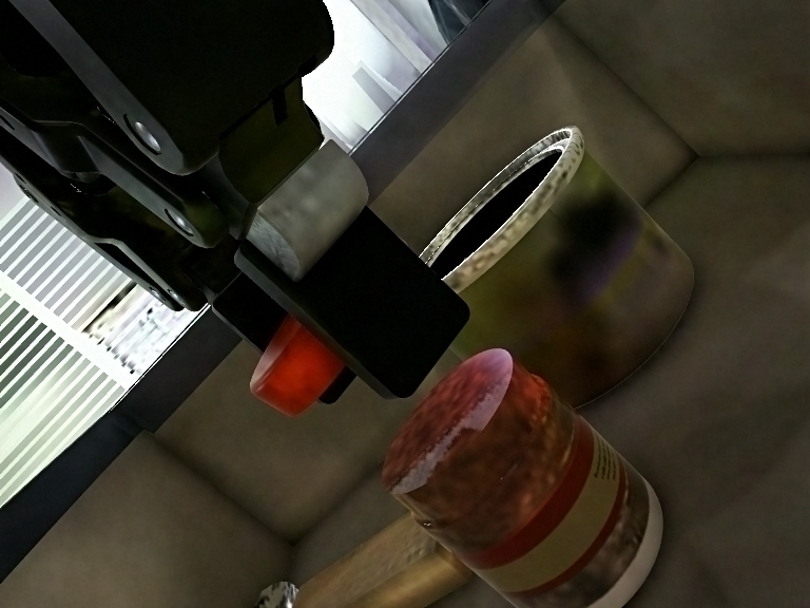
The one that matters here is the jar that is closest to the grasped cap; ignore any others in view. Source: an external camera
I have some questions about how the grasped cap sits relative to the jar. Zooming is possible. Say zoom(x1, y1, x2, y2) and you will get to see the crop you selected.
zoom(210, 110, 600, 500)
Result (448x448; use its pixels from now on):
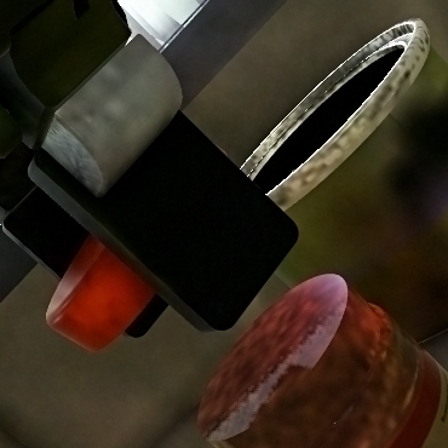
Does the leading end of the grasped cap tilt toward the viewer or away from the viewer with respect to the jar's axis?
away
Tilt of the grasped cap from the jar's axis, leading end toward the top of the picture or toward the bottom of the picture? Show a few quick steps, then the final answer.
Leading end at [157, 249]
10 mm back along its center line: [112, 219]
If it were straight, that would be at [117, 212]
The difference has a component of 8.4 px toward the bottom of the picture
At about 5.55 px/mm, that's 8.4 / 5.55 = 1.5 mm
Its back end leans asin(1.5 / 10) = 9° that way, so its leading end points toward the top of the picture
Answer: up
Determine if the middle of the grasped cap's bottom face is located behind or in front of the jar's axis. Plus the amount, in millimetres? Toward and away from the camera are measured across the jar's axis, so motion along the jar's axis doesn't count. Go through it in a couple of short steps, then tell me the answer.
Leading end at [157, 249], jar at [268, 352]
Gap along the axis ≈ 29.2 mm
Pushed straight on, it lands at [269, 350]
Its miss has a component of 0.7 px away from the viewer
Scale that way ≈ 1.89 px/mm
Offset = 0.7 / 1.89 = 0.4 mm
Answer: behind, 0.4 mm
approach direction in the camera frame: [0.72, 0.67, 0.18]
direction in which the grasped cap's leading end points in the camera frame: [0.80, 0.55, 0.24]
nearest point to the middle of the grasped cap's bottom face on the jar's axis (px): [156, 250]
